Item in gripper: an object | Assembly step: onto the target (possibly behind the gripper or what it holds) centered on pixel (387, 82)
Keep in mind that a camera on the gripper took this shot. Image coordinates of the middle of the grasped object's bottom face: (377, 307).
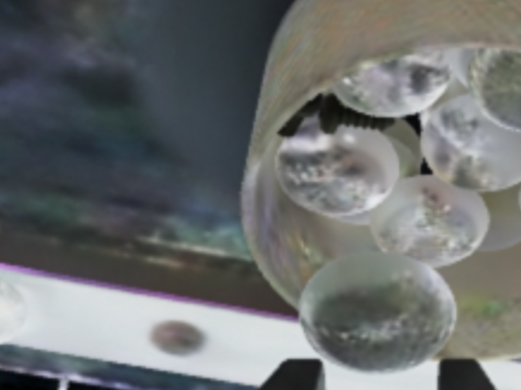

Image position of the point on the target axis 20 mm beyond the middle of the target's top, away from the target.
(384, 204)
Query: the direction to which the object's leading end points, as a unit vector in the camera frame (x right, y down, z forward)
[-0.01, -0.62, 0.79]
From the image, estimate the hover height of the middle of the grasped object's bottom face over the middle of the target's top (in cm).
3.5
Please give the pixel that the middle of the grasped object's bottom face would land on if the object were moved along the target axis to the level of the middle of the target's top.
(383, 81)
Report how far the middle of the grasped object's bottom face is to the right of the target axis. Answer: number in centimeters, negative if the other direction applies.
-0.1
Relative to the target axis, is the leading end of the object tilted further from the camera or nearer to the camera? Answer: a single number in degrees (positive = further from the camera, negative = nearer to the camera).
5
